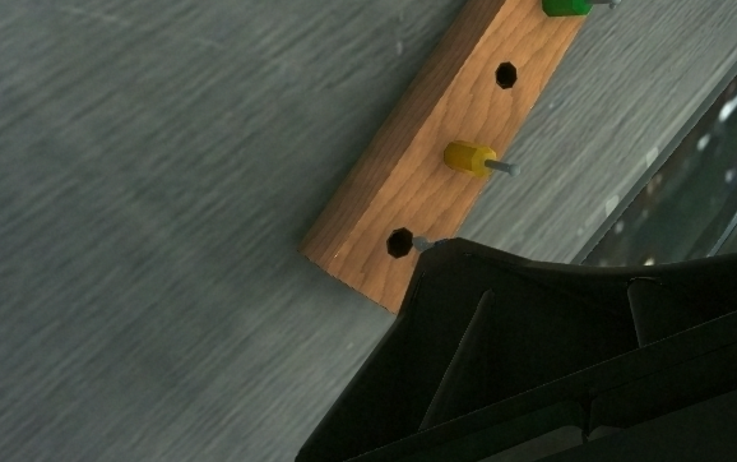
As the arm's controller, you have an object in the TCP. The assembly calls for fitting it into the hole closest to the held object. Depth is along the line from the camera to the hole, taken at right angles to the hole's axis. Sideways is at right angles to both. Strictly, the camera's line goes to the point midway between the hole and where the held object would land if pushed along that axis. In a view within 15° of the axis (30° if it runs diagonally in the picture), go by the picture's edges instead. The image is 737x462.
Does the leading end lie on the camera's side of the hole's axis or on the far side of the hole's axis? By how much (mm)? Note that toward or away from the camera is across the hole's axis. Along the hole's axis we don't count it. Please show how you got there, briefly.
Leading end at x=414, y=239, hole at x=400, y=243
Gap along the axis ≈ 5.4 mm
Pushed straight in, it lands at x=405, y=235
Its miss has a component of 1.3 px away from the camera
Scale that way ≈ 2.79 px/mm
Offset = 1.3 / 2.79 = 0.5 mm
Final answer: far side, 0.5 mm
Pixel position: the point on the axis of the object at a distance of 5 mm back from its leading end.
x=421, y=244
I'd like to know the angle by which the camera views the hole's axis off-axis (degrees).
32°
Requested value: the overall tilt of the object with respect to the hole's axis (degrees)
1°
